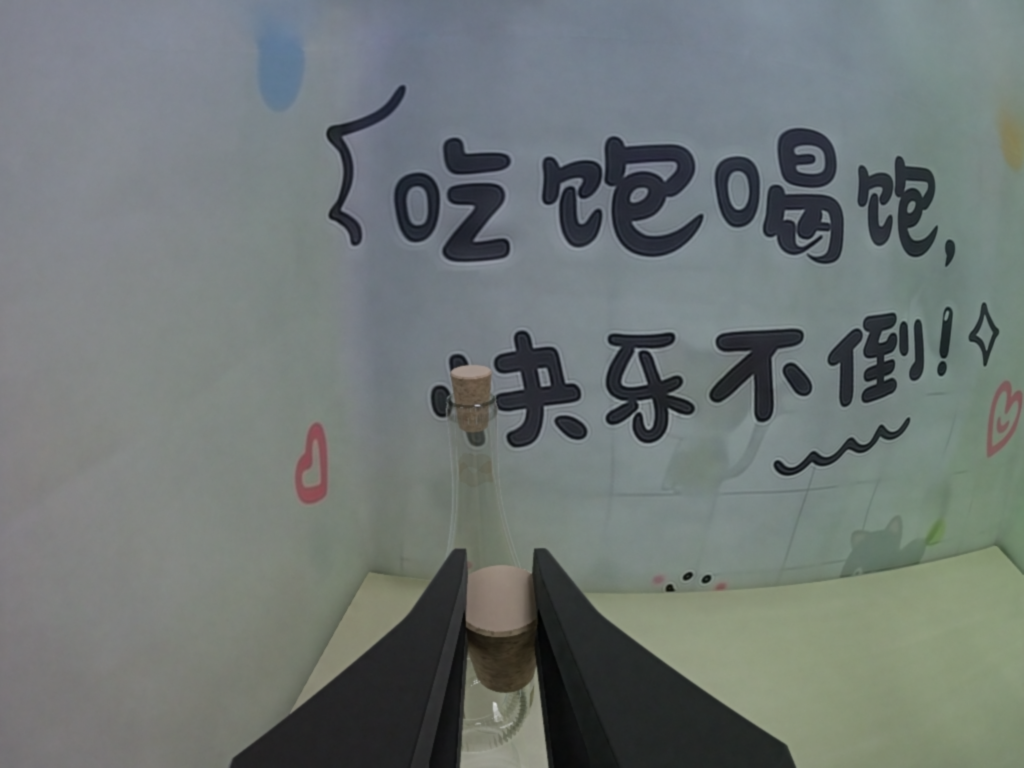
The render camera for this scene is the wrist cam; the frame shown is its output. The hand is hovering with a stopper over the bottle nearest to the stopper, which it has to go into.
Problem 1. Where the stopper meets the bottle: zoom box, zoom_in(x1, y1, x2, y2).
zoom_in(350, 478, 640, 768)
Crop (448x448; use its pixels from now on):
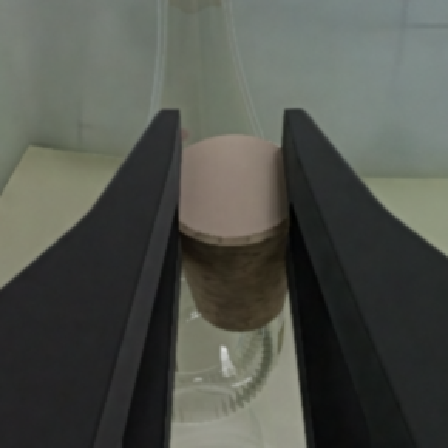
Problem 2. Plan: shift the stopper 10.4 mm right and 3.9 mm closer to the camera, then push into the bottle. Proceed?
Not yet. That move goes the wrong way. Tilt the stopper's top 3° farther from the camera, pivoting on its lower end. Shift the stopper 10.4 mm left and 3.9 mm closer to the camera. Then slide it straight in.
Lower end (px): [240, 296]
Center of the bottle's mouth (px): [184, 321]
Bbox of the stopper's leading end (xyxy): [193, 260, 286, 334]
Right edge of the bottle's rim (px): [246, 316]
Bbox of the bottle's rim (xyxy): [123, 275, 246, 371]
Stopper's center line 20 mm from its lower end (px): [235, 234]
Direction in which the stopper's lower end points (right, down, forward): [0.02, 0.92, 0.38]
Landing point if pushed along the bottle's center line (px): [240, 300]
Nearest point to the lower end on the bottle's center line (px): [183, 317]
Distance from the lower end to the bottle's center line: 11.1 mm
